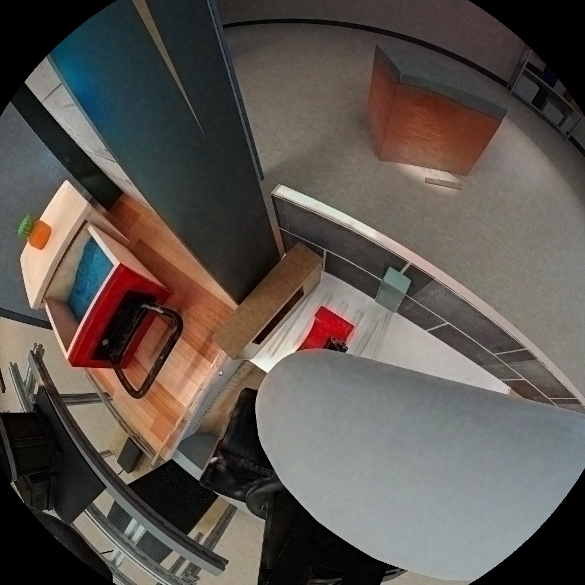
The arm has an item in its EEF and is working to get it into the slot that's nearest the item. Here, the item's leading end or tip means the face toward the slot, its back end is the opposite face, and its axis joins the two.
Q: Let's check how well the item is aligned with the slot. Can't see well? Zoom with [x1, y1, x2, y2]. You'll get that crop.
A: [190, 250, 350, 410]
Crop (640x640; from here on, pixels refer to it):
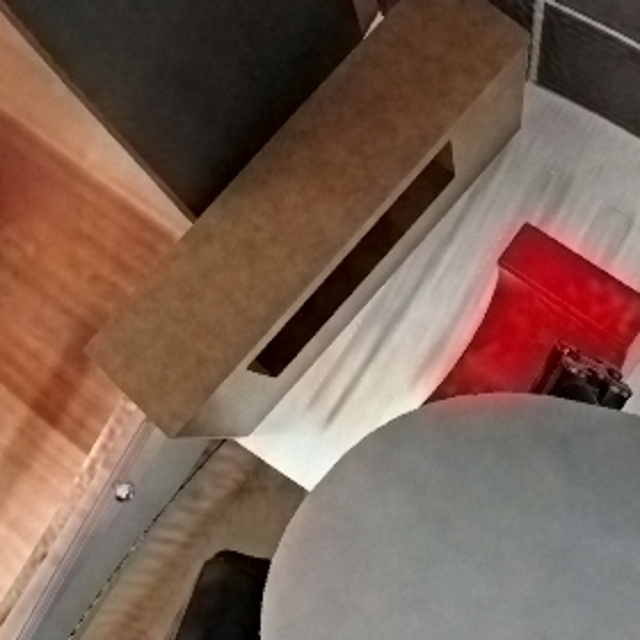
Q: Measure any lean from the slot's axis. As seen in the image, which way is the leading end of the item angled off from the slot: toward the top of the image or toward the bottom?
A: bottom
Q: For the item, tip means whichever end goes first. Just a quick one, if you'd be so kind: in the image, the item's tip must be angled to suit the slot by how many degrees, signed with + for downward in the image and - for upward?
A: -5°
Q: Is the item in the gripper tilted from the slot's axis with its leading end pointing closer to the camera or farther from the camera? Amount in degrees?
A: 12° farther
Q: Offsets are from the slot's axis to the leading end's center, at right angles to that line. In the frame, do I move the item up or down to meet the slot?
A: up
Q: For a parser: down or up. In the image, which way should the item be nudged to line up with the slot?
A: up
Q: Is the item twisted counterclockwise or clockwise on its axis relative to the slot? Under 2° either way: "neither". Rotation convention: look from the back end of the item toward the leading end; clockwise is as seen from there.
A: neither
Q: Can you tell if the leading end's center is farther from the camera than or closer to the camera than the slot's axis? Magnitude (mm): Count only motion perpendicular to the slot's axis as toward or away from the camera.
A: Hard to tell from this view: somewhere between 9.0 mm closer and 1.0 mm farther. I'd look again from closer, or from another side.
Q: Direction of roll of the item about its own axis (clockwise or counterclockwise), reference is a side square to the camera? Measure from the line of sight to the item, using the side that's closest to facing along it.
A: Clockwise
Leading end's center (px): [446, 363]
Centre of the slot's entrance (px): [358, 266]
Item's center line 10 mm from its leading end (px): [485, 391]
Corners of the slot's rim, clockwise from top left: [450, 138], [455, 176], [276, 378], [244, 369]
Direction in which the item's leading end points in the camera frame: [-0.76, -0.49, 0.42]
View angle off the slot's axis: 78°
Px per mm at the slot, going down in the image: 4.7
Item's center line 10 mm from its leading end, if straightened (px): [484, 395]
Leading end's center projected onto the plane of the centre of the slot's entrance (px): [343, 273]
